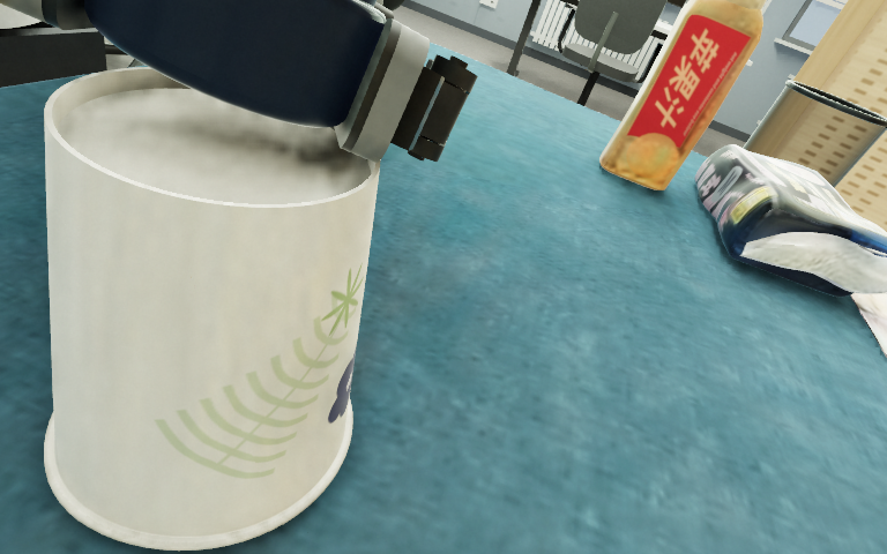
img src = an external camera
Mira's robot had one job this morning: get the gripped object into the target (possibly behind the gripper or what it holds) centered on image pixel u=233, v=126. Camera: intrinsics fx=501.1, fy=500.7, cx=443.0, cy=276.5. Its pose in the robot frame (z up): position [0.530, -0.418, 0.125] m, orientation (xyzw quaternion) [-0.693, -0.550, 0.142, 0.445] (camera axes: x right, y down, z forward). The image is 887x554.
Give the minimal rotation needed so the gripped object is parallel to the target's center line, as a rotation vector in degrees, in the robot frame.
[13, 5, 0]
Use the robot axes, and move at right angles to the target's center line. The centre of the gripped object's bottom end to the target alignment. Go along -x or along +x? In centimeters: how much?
+x, 0.29 cm
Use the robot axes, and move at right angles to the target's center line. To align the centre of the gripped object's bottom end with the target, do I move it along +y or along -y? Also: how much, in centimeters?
+y, 0.10 cm
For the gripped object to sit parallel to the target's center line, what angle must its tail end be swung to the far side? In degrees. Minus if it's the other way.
-6
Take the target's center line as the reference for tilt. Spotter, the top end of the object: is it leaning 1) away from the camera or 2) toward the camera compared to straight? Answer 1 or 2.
1
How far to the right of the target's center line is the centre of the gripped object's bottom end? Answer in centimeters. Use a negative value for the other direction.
-0.12
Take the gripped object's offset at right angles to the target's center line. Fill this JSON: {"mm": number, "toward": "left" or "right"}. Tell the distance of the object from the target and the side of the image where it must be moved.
{"mm": 1.2, "toward": "right"}
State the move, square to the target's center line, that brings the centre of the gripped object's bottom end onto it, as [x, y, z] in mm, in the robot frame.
[2.9, 1.0, 0.0]
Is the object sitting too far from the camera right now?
Yes
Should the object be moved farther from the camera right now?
No
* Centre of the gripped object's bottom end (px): [228, 73]
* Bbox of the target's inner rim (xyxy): [52, 68, 375, 204]
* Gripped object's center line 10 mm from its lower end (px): [246, 14]
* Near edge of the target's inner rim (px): [230, 203]
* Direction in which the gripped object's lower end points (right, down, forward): [-0.46, 0.80, 0.38]
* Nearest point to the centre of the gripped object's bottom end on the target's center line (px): [236, 80]
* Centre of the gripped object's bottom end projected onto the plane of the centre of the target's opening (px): [226, 118]
